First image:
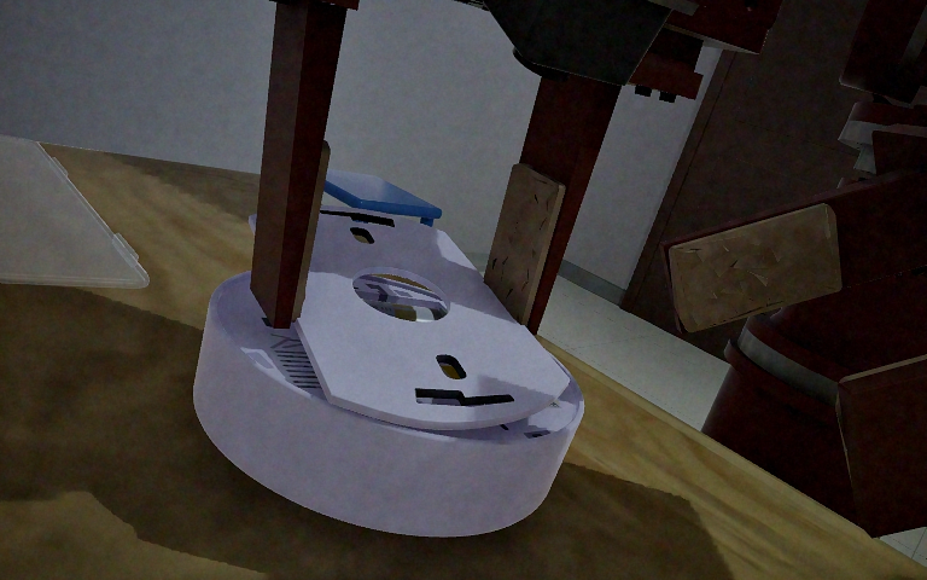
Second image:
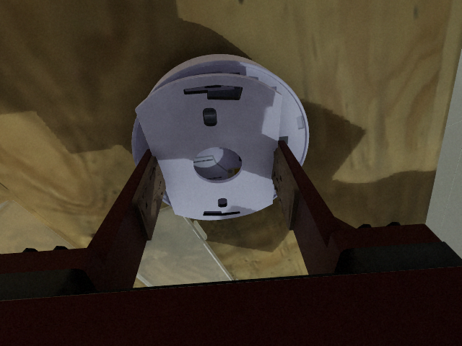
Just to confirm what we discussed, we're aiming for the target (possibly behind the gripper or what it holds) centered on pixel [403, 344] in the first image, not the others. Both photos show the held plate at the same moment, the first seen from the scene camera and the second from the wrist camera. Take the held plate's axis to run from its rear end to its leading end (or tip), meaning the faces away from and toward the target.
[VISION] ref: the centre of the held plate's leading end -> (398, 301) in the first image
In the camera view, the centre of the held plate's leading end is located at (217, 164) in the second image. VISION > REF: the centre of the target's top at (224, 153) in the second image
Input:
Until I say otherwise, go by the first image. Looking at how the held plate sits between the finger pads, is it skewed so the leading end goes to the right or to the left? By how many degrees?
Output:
Unclear from this view: probably between 23° left and 10° right. I'd look again from closer, or from another side.

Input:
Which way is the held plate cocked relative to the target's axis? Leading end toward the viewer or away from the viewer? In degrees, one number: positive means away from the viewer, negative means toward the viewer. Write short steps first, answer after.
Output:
If it were straight, the held plate would be seen about 72° from end-on
It's seen about 61° from end-on
Its rear end leans 72 - 61 = 11° toward the viewer, so its leading end points away from the viewer
Answer: 11

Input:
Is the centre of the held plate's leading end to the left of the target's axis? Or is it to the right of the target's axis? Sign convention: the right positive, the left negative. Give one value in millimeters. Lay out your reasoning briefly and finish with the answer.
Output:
Leading end at (398, 301), target at (403, 344)
Gap along the axis ≈ 11.1 mm
Pushed straight on, it lands at (386, 340)
Its miss has a component of 17.9 px to the left
Scale that way ≈ 3.91 px/mm
Offset = 17.9 / 3.91 = 4.6 mm
Answer: -4.6

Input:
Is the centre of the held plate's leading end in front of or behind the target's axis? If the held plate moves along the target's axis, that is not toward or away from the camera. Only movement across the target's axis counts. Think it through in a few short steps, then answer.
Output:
The first image: leading end at (398, 301), target at (403, 344)
The second image: leading end at (217, 164), target at (224, 153)
Let g be the gap along the axis, d the offset away from the first image's camera, and s the offset to the right in the first image
s ≈ -4.6 mm
In the first image it looks 9.8 mm out along the axis: 0.93 g + 0.36 d = 9.8
In the second image it looks 4.5 mm out along the axis: 0.51 g - 0.69 d + 0.51 s = 4.5
Solving: g = 11.2 mm, d = -1.7 mm
Answer: in front
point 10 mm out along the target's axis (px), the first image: (415, 308)
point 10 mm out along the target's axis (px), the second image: (225, 163)
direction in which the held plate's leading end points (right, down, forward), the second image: [-0.06, -0.71, 0.71]
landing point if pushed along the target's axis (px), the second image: (215, 153)

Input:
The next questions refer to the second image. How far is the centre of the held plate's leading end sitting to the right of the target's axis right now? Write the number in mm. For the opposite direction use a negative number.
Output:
-4.7

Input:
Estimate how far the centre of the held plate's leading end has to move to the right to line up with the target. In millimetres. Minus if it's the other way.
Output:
4.7

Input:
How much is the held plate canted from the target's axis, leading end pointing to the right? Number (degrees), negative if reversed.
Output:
5

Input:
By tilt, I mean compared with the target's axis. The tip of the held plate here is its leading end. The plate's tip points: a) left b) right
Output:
b
